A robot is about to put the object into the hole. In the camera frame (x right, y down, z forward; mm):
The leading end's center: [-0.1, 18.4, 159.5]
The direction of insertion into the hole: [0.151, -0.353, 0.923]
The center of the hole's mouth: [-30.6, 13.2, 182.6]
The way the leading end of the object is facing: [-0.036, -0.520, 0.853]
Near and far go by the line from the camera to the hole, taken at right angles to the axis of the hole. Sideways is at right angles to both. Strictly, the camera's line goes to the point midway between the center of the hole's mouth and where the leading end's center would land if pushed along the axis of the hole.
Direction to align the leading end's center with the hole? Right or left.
left
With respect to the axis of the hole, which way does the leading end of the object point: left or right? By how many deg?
left, 14.3°
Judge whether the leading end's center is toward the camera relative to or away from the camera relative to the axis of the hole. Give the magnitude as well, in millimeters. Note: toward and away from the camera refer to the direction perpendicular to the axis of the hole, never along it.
toward, 18 mm
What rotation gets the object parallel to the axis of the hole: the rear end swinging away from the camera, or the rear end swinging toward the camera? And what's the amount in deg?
toward, 4.6°
